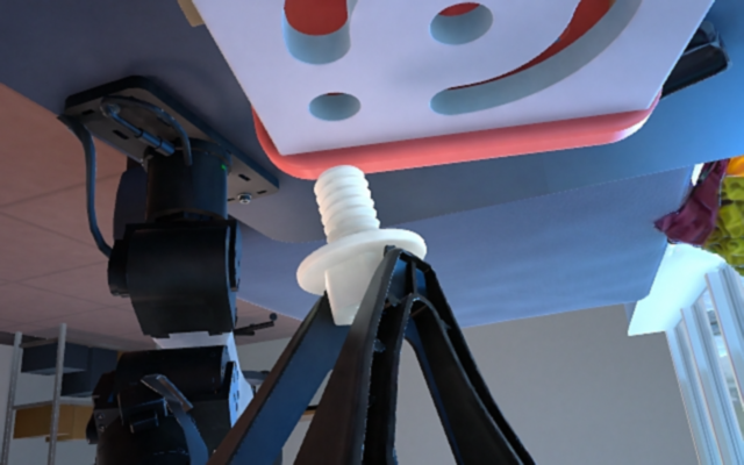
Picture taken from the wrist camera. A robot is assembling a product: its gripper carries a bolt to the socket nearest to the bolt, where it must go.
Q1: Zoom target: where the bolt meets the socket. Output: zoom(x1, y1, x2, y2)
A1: zoom(130, 10, 510, 390)
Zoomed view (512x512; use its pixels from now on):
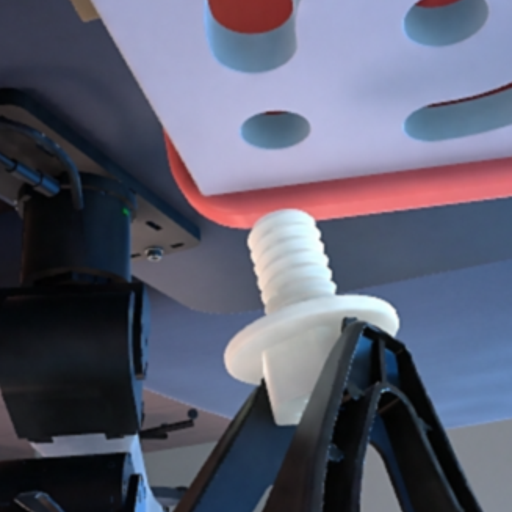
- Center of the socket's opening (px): [275, 130]
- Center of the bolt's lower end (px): [280, 223]
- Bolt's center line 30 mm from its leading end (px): [318, 361]
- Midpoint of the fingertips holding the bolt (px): [328, 369]
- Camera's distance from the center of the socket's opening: 18.1 cm
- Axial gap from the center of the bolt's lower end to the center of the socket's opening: 27 mm
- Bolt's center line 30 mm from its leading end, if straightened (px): [291, 370]
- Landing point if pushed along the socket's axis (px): [271, 108]
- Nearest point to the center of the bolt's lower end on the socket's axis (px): [284, 241]

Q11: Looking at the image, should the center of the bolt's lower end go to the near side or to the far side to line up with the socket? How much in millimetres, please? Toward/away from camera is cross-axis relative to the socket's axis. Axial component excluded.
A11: Far side, 9 mm

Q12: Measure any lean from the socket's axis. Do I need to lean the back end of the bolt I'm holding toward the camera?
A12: No.

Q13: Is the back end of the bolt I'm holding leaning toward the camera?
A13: Yes.

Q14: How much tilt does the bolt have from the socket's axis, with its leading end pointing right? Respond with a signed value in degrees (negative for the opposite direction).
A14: -9

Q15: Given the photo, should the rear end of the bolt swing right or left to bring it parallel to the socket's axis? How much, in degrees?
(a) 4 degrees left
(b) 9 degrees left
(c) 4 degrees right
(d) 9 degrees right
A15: b
